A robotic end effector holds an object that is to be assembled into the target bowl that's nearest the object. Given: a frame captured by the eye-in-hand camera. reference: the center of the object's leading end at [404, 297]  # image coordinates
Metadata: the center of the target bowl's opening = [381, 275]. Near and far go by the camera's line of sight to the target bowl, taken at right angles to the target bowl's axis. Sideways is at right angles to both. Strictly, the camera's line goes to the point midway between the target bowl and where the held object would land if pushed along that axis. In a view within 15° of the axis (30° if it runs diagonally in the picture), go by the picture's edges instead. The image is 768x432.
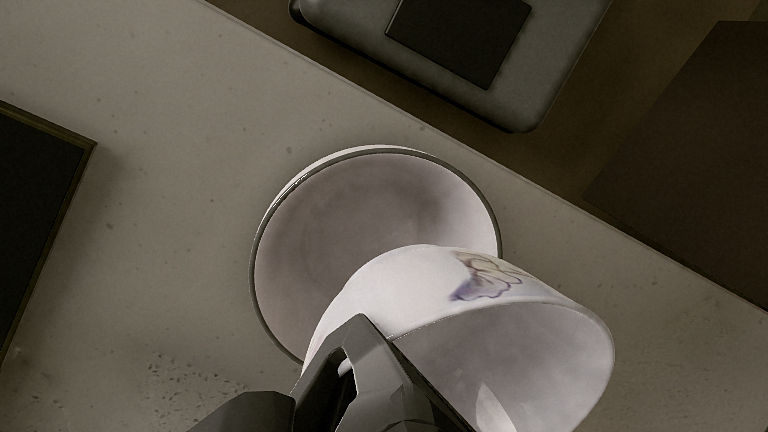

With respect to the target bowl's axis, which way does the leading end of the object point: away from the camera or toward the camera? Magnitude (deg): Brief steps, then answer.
If it were straight, the object would be seen about 32° from end-on
It's seen about 50° from end-on
Its tail end leans 50 - 32 = 18° away from the camera, so its leading end points toward the camera
So: Toward, 18°
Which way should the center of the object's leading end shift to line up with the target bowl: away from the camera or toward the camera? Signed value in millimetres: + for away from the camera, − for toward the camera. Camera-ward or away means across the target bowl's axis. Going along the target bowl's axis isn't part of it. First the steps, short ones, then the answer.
Leading end at [404, 297], target bowl at [381, 275]
Gap along the axis ≈ 12.5 mm
Pushed straight in, it lands at [398, 283]
Its miss has a component of 14.7 px away from the camera
Scale that way ≈ 2.04 px/mm
Offset = 14.7 / 2.04 = 7.2 mm
So: -7.2
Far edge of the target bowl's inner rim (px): [423, 367]
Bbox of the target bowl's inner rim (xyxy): [254, 154, 498, 379]
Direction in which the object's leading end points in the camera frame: [-0.28, -0.60, 0.75]
